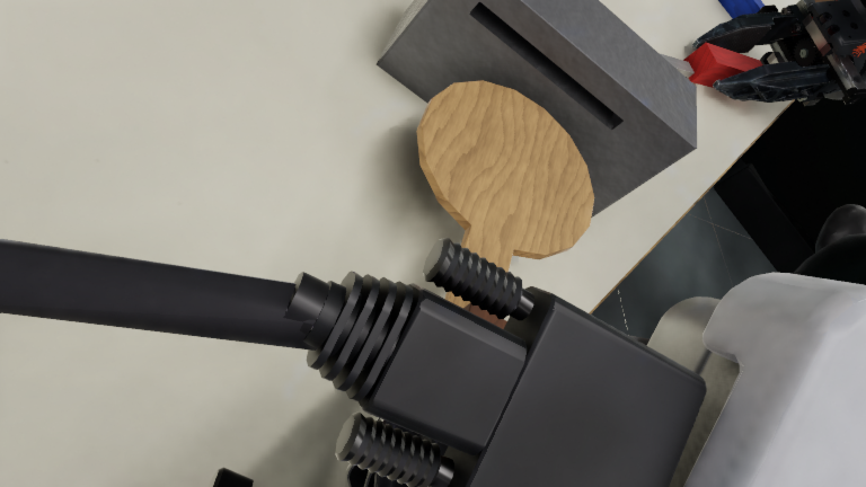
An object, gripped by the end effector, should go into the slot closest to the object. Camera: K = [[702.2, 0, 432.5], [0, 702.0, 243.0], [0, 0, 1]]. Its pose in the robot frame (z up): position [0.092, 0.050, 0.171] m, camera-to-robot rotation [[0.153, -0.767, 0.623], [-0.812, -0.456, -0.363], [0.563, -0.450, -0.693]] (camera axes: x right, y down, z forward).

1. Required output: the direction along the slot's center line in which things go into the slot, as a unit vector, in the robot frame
[0.99, -0.11, 0.00]
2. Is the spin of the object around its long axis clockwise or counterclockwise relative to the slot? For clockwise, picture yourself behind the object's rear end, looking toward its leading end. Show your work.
Across its leading end, its midline runs from (503, 87) to (549, 116)
Matched to the slot, that would run from (505, 85) to (547, 118)
So it's rolled about 6° counterclockwise
=> Counterclockwise
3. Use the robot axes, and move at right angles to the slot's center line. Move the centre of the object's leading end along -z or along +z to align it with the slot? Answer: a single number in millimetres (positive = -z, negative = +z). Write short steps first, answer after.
Move right ≈ 4.9 mm, along [-0.10, -0.86, 0.50]
Move to the far side ≈ -10.7 mm, along [-0.05, -0.49, -0.87]
z: 4.9 × 0.5 + -10.7 × -0.87 = 11.8 mm
=> -11.8
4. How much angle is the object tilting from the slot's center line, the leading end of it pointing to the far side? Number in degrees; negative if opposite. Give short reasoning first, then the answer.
Leading end at (526, 102)
50 mm back along its center line: (500, 199)
If it were straight, that would be at (503, 192)
The difference has a component of 8.3 px to the far side
At about 2.25 px/mm, that's 8.3 / 2.25 = 3.7 mm
Its rear end leans asin(3.7 / 50) = 4° that way, so its leading end points to the near side
=> -4
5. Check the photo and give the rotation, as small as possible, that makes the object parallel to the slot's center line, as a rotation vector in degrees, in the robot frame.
[0, 4, -2]
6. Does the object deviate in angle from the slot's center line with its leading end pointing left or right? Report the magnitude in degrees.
0 deg
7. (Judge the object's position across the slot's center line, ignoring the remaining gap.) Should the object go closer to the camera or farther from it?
Closer
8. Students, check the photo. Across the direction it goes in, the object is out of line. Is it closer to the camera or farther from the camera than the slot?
Farther
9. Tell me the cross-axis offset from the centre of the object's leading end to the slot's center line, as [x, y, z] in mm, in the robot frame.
[0.1, 1.1, 11.7]
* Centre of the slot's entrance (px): (548, 69)
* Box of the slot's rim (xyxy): [468, 1, 624, 130]
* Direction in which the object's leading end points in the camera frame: [0.25, -0.76, 0.60]
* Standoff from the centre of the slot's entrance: 7.8 mm
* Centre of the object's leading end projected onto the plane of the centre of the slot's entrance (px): (529, 90)
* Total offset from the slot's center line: 11.8 mm
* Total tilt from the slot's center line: 4 deg
